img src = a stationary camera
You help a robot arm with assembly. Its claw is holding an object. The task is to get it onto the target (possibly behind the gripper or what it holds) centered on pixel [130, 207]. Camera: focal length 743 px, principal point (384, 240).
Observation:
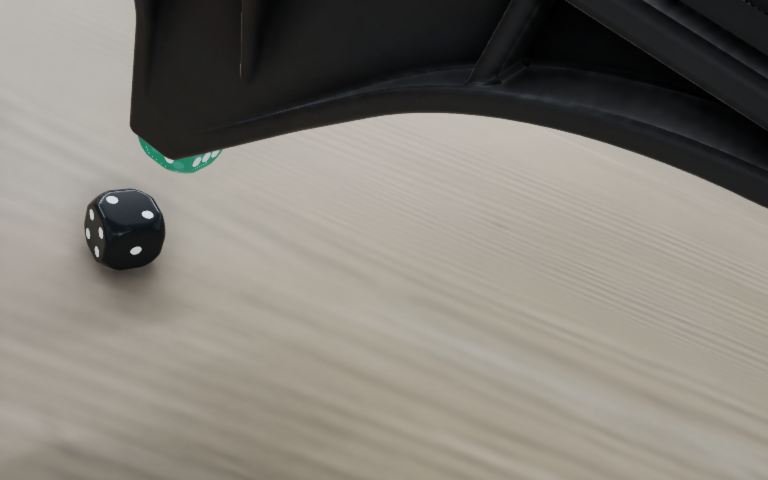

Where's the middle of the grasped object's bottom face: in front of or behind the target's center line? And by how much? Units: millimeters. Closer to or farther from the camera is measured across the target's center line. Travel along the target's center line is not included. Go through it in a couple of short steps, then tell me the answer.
Lower end at (177, 153), target at (130, 207)
Gap along the axis ≈ 17.2 mm
Pushed straight on, it lands at (161, 211)
Its miss has a component of 3.3 px away from the viewer
Scale that way ≈ 2.89 px/mm
Offset = 3.3 / 2.89 = 1.1 mm
So: Behind, 1.1 mm
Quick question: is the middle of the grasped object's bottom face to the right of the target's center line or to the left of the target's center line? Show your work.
Lower end at (177, 153), target at (130, 207)
Gap along the axis ≈ 17.2 mm
Pushed straight on, it lands at (161, 211)
Its miss has a component of 31.7 px to the right
Scale that way ≈ 4.61 px/mm
Offset = 31.7 / 4.61 = 6.9 mm
So: Right
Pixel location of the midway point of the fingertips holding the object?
(184, 131)
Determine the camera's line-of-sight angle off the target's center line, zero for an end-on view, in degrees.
49 degrees
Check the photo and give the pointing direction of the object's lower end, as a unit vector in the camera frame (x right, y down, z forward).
[-0.38, 0.69, 0.61]
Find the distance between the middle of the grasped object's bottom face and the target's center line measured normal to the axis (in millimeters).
7.0 mm
